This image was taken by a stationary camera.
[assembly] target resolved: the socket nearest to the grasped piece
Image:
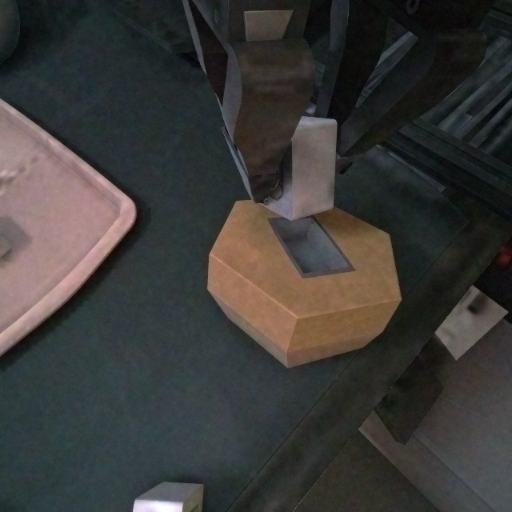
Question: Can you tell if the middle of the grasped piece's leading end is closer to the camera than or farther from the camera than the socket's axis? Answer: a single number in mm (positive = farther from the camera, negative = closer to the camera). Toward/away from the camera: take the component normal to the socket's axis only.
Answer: 7
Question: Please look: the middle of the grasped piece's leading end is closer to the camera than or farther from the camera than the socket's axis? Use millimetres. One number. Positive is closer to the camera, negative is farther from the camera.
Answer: -7
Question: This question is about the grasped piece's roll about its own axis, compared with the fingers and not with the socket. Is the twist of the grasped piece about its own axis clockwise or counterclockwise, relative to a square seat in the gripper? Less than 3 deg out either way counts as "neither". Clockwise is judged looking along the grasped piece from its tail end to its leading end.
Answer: counterclockwise
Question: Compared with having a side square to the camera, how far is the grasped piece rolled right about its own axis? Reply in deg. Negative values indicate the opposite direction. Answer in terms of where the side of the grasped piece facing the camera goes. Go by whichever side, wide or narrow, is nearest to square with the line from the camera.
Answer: 34
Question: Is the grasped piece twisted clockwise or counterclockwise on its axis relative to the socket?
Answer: counterclockwise
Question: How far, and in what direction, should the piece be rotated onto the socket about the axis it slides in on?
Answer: 10 degrees clockwise
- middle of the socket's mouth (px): x=308, y=242
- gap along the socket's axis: 13 mm
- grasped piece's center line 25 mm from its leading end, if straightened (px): x=300, y=152
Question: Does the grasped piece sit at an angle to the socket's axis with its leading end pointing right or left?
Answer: right
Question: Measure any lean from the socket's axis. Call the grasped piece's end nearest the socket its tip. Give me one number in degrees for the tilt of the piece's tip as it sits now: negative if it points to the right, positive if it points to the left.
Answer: -13°
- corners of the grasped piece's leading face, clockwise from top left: x=250, y=199, x=286, y=190, x=333, y=210, x=292, y=221
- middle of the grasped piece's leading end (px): x=289, y=204
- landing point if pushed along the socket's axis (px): x=283, y=227
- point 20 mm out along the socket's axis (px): x=318, y=206
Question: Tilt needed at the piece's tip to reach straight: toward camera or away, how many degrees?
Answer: Away, 9°
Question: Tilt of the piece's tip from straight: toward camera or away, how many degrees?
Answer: Toward, 9°
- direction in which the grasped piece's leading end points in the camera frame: [0.06, 0.88, 0.47]
